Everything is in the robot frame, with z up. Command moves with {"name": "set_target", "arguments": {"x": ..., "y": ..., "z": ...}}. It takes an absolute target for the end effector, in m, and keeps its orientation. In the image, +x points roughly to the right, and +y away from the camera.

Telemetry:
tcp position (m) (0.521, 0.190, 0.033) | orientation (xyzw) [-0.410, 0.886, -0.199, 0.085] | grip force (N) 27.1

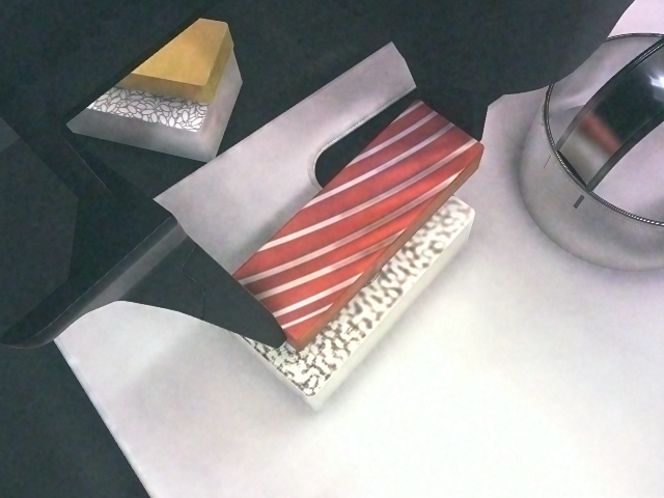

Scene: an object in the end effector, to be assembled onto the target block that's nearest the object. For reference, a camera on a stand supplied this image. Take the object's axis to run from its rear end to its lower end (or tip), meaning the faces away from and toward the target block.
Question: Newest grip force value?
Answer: 27.1 N
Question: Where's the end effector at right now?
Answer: (0.521, 0.190, 0.033)
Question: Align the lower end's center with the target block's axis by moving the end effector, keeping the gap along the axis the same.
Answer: {"name": "set_target", "arguments": {"x": 0.517, "y": 0.182, "z": 0.033}}
